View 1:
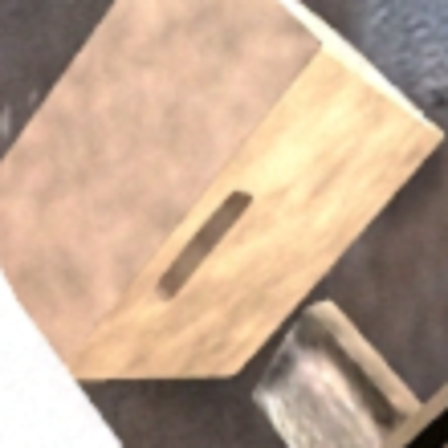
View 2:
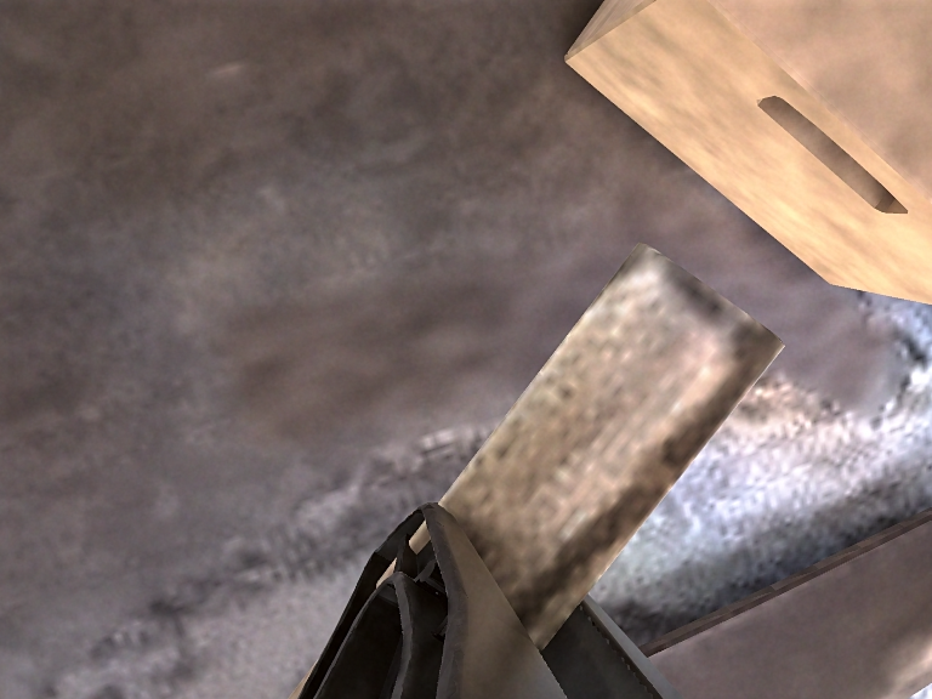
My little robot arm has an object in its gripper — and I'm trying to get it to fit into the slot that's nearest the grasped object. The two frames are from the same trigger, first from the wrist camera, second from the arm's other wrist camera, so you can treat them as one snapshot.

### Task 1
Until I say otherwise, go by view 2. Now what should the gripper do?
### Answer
Twist the object 23.1° clockwise, as seen from its rear end. Shift the object 1.8 mm to the right and 1.9 mm toward the viewer. Then guide it straight in.
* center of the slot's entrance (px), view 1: [198, 248]
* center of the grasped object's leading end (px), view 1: [288, 351]
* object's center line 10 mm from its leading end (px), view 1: [329, 400]
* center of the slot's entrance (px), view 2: [833, 157]
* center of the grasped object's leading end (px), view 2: [710, 292]
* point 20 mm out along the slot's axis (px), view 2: [731, 289]
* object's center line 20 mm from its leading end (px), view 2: [613, 416]
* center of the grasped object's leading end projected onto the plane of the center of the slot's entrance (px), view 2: [817, 153]
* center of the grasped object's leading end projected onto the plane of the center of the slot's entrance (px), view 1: [204, 254]

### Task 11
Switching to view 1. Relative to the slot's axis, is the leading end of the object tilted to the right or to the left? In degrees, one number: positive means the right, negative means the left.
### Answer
1.3

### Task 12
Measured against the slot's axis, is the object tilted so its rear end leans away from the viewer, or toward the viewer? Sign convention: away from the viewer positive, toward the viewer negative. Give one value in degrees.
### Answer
-0.6
